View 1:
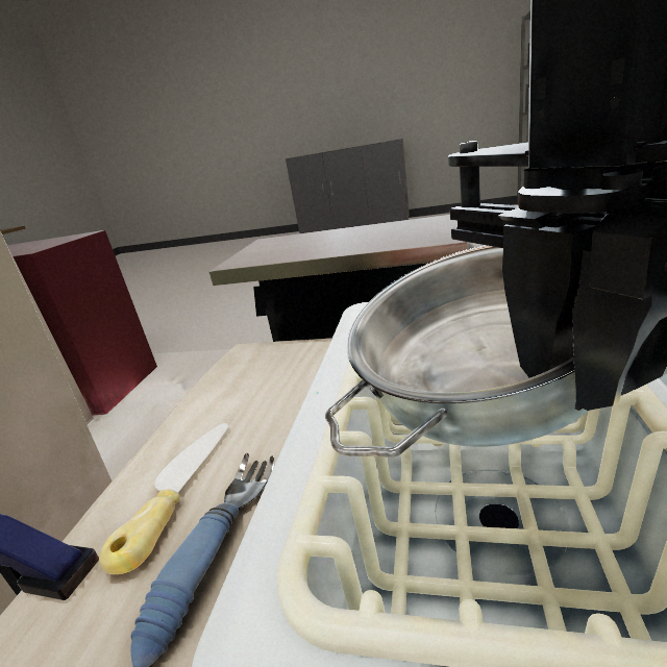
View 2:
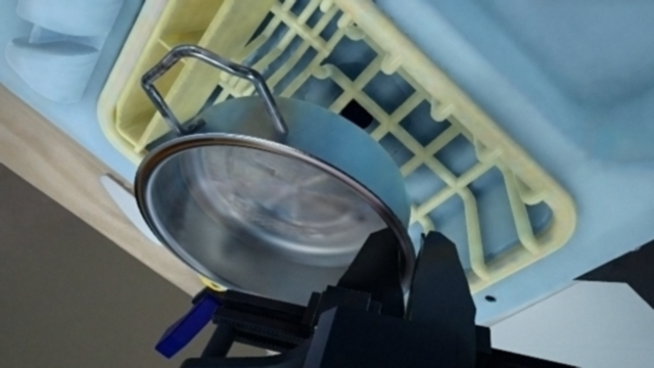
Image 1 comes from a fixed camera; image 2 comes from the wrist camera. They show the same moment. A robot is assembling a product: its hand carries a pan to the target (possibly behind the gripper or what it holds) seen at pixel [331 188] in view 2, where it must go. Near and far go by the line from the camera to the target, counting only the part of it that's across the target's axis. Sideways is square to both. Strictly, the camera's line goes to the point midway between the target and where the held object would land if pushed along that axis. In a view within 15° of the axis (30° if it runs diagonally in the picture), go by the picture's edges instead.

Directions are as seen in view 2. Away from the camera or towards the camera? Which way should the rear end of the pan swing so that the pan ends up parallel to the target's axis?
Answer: Towards

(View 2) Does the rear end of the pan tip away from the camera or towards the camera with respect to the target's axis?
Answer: Away

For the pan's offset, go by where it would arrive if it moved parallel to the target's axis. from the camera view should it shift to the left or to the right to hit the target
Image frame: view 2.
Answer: to the right

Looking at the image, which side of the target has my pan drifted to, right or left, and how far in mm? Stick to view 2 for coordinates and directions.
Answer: Left, 13.8 mm

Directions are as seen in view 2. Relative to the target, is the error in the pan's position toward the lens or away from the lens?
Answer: Toward the lens
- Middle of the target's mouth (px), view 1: [485, 423]
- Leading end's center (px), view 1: [487, 365]
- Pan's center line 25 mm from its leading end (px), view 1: [474, 315]
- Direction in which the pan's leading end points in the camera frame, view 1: [0.38, 0.79, 0.48]
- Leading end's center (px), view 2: [296, 184]
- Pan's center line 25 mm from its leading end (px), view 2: [274, 235]
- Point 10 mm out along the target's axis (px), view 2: [326, 201]
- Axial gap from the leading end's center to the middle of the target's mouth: 18.0 mm
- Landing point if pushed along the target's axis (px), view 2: [309, 162]
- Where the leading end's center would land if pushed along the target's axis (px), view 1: [487, 401]
